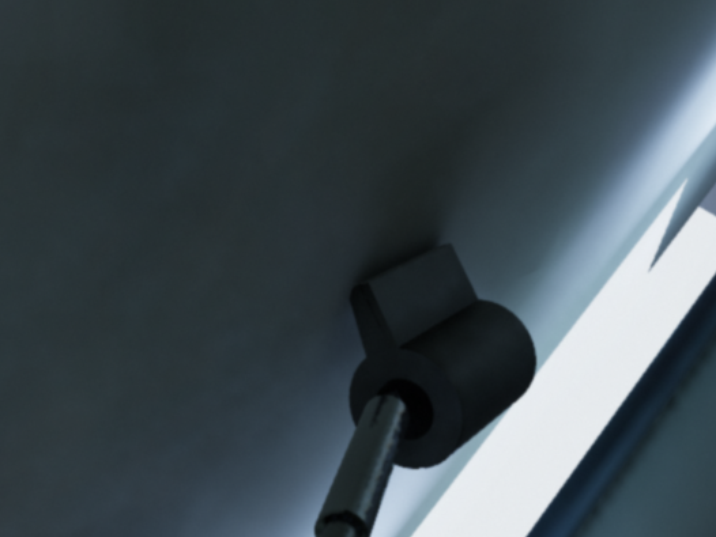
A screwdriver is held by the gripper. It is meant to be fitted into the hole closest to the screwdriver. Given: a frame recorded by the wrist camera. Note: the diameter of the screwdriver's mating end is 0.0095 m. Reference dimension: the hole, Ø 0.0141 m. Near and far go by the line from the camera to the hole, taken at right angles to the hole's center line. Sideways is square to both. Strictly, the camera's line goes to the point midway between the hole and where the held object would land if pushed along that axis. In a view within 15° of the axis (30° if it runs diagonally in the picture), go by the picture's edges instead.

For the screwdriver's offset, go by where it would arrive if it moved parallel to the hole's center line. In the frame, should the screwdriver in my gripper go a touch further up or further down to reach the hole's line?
down
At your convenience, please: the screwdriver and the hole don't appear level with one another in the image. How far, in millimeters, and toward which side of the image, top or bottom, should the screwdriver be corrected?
Toward the bottom, 4 mm
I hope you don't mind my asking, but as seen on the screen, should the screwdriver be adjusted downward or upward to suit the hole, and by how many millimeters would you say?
Downward, 4 mm
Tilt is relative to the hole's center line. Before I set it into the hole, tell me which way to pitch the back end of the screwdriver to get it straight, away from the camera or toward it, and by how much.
Away from the camera by 13°
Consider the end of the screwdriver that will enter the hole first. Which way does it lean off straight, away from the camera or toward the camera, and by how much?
Away from the camera, 13°
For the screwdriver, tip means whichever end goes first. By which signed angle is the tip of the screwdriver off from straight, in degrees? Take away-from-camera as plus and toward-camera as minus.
+13°
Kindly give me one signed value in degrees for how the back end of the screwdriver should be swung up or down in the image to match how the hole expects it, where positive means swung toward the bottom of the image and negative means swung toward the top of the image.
-15°
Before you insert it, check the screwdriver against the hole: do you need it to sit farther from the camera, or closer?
Farther
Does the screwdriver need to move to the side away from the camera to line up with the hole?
Yes
